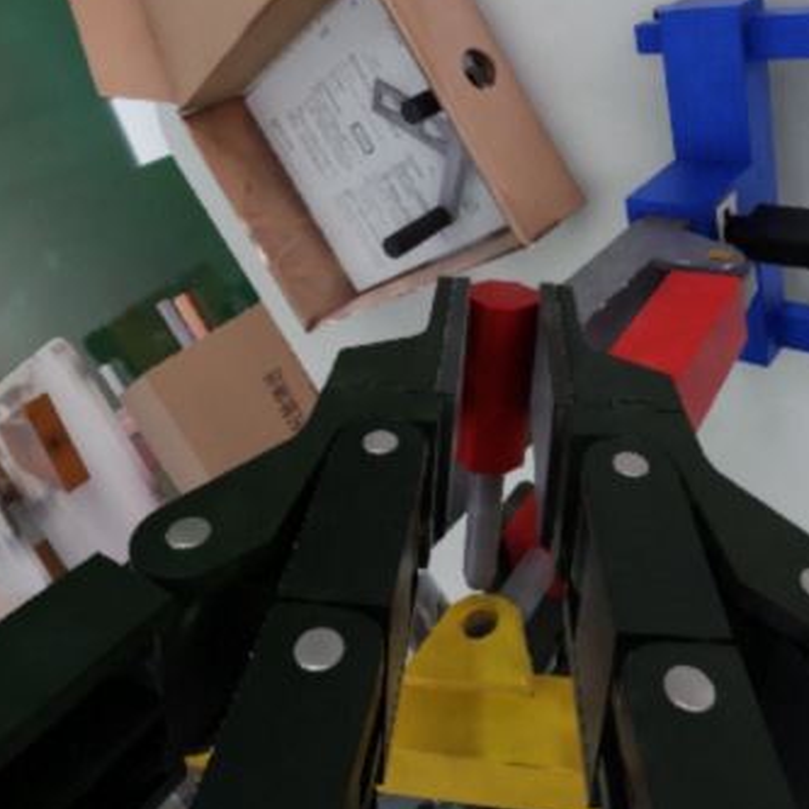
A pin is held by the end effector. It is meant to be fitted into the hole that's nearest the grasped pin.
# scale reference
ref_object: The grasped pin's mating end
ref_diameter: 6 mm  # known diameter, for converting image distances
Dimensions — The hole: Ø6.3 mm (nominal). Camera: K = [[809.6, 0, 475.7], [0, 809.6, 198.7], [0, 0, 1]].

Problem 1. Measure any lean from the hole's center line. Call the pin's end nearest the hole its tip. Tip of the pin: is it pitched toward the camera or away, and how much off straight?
Toward, 2°

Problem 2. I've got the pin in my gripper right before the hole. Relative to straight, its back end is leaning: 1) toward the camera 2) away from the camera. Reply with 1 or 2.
2

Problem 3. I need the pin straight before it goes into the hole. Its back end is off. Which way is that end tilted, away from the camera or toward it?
Away from the camera.

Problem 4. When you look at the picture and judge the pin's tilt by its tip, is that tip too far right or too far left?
The tip is too far left.

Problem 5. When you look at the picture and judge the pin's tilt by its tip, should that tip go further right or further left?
The tip should go further right.

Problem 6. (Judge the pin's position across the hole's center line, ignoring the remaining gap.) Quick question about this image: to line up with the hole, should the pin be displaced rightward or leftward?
It should be displaced leftward.

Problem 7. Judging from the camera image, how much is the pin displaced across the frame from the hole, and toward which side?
2 mm toward the right

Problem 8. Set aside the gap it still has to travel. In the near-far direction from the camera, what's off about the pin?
It's too near the camera.

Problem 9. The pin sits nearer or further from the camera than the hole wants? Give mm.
Nearer, 2 mm.

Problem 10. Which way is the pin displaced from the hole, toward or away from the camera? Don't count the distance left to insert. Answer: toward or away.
toward
